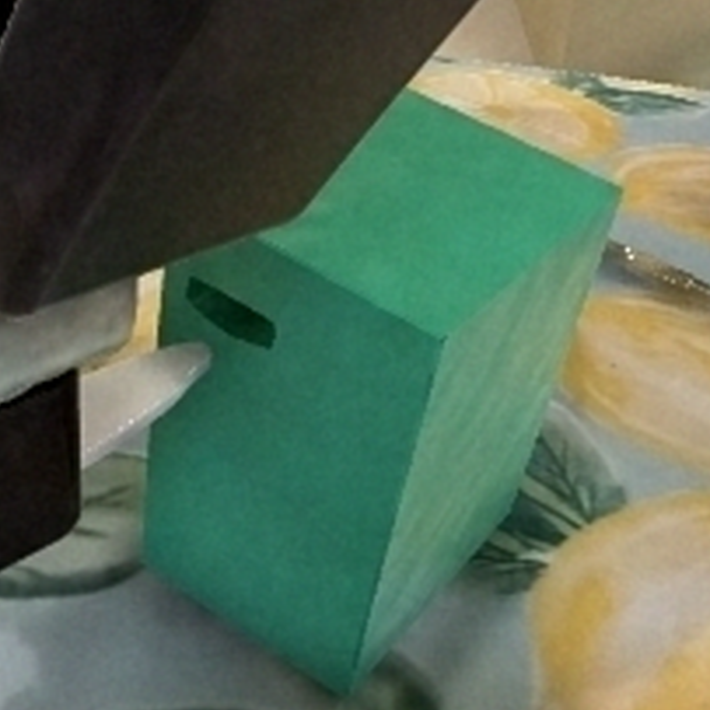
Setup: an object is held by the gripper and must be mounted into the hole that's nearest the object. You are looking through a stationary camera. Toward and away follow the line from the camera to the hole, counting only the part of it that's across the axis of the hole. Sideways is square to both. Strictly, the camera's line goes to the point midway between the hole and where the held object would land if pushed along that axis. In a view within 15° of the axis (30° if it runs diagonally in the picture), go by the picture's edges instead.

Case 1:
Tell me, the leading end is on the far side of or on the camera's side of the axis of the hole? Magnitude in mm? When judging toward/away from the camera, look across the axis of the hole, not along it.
far side, 6 mm
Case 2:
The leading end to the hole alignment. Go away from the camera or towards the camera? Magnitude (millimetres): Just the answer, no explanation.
towards, 6 mm
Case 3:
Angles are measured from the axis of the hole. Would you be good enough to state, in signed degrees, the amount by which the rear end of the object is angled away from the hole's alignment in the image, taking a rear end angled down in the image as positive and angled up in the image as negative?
-4°
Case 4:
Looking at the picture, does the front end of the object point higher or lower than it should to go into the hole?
lower
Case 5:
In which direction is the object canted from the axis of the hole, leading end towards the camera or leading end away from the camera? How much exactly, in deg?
towards, 5°
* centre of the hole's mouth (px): [229, 315]
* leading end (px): [205, 352]
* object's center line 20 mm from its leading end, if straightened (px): [97, 424]
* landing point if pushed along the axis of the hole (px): [213, 346]
